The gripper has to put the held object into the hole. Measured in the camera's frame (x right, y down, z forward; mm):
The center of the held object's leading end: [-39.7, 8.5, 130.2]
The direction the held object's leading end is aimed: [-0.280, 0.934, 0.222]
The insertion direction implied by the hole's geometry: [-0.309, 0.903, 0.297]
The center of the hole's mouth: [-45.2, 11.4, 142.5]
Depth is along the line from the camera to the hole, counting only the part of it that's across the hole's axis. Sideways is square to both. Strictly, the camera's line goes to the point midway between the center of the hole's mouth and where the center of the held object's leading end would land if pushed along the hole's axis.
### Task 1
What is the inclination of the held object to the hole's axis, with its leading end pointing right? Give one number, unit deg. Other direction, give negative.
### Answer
1
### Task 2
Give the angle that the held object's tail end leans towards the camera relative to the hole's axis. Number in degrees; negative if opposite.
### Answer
-5
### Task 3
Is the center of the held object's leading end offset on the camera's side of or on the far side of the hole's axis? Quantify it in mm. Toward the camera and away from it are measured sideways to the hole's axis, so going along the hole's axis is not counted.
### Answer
camera's side, 11.1 mm
